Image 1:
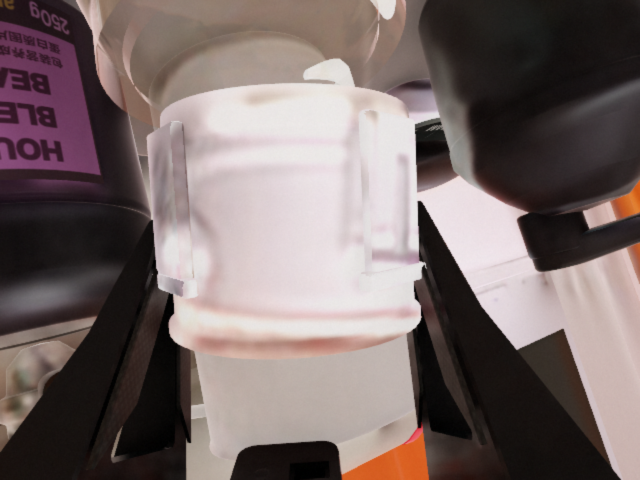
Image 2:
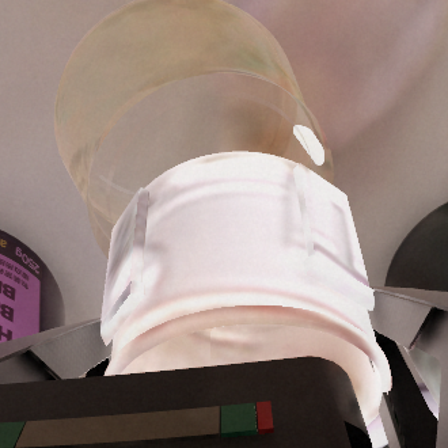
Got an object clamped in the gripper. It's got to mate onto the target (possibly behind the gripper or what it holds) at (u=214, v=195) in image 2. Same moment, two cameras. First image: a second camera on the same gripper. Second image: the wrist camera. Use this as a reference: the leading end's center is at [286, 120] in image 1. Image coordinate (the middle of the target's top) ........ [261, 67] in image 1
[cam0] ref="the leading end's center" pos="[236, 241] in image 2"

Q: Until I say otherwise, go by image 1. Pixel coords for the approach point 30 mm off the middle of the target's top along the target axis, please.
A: [292, 182]
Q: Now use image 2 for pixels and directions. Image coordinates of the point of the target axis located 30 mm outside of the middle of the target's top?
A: [240, 251]
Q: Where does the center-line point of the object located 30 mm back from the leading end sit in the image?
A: [241, 327]
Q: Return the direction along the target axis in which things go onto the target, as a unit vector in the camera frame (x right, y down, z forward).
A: [-0.30, -0.59, 0.75]
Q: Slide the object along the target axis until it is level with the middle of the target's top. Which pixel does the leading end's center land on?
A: [228, 223]
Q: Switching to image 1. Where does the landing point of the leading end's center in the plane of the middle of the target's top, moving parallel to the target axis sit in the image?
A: [277, 85]
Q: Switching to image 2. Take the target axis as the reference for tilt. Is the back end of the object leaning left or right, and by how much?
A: Left, 15°
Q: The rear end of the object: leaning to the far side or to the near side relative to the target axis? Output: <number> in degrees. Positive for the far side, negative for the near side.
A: +8
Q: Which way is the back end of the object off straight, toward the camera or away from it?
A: Away from the camera, by 8°.
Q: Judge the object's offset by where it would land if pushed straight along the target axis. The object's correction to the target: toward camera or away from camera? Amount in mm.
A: Toward camera, 11 mm.
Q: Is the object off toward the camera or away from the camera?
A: away from the camera
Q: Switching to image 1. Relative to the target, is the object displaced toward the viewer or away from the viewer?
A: Away from the viewer
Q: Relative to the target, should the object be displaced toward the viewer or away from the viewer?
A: Toward the viewer
